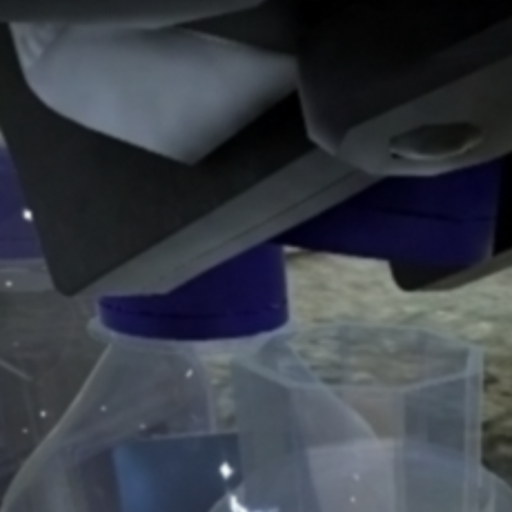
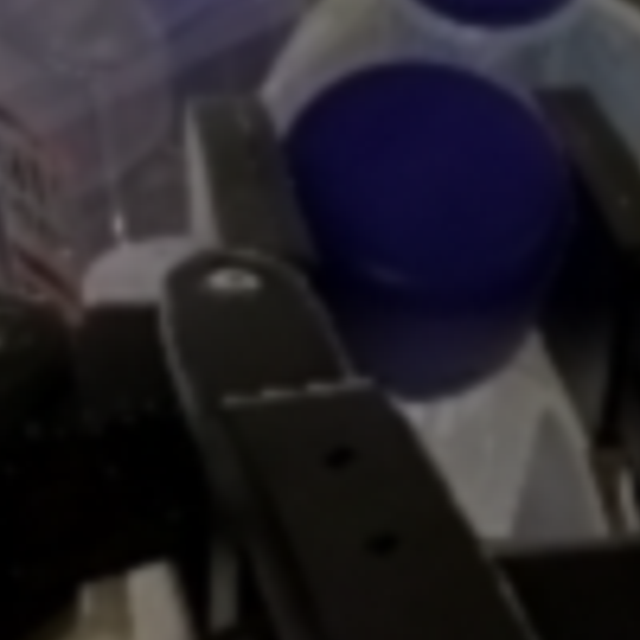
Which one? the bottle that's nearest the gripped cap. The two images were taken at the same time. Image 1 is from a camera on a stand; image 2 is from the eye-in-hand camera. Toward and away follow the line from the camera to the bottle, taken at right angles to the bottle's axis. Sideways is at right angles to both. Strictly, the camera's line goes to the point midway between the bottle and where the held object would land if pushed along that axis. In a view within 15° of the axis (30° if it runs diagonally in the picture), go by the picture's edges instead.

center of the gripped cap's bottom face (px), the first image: (341, 233)
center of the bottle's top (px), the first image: (368, 352)
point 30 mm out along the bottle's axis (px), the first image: (357, 14)
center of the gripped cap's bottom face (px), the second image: (400, 279)
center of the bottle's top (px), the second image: (389, 375)
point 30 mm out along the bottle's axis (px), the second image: (402, 213)
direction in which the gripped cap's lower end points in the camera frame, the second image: [0.00, 0.61, 0.80]
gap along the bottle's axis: 11 mm
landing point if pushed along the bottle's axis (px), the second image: (395, 333)
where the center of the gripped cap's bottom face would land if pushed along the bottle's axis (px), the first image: (345, 338)
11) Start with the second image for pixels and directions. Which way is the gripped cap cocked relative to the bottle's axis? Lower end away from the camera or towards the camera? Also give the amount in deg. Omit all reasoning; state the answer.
0.4° away
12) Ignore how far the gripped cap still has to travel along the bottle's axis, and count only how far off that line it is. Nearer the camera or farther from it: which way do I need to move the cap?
Nearer the camera.
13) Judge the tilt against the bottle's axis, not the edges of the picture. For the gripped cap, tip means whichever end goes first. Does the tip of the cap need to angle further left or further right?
Further right
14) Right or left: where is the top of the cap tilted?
right
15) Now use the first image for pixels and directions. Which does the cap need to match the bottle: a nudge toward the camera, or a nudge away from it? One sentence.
It needs a nudge toward the camera.
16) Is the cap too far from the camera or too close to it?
Too far from the camera, by 5 mm.
